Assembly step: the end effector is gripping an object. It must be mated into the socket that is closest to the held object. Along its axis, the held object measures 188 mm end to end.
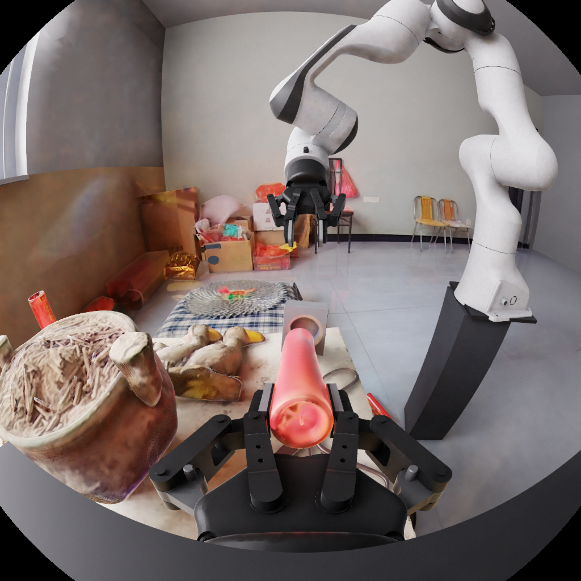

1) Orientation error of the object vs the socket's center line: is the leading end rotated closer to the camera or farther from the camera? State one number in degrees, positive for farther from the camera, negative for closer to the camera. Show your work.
If it were straight, the object would be seen about 21° from end-on
It's seen about 15° from end-on
Its back end leans 21 - 15 = 6° closer to the camera, so its leading end points farther from the camera
Answer: 6

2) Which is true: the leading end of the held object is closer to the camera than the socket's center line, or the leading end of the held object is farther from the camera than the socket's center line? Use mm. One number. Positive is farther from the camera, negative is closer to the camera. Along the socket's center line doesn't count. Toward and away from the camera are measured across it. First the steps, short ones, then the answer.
Leading end at (299, 341), socket at (304, 331)
Gap along the axis ≈ 4.4 mm
Pushed straight in, it lands at (299, 340)
Its miss has a component of 9.4 px farther from the camera
Scale that way ≈ 0.72 px/mm
Offset = 9.4 / 0.72 = 13.1 mm
Answer: 13.1

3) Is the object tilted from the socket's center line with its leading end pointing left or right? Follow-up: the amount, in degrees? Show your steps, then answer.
Leading end at (299, 341)
50 mm back along its center line: (300, 353)
If it were straight, that would be at (297, 357)
The difference has a component of 2.1 px right
At about 0.91 px/mm, that's 2.1 / 0.91 = 2.3 mm
Its back end leans asin(2.3 / 50) = 3° that way, so its leading end points left
Answer: 3 deg left

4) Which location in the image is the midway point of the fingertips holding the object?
(300, 398)

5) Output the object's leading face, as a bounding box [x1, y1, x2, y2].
[284, 327, 313, 354]

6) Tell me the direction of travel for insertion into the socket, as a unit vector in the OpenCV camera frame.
[0.07, -0.15, 0.99]

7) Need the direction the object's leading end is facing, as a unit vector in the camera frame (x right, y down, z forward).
[0.02, -0.05, 1.00]
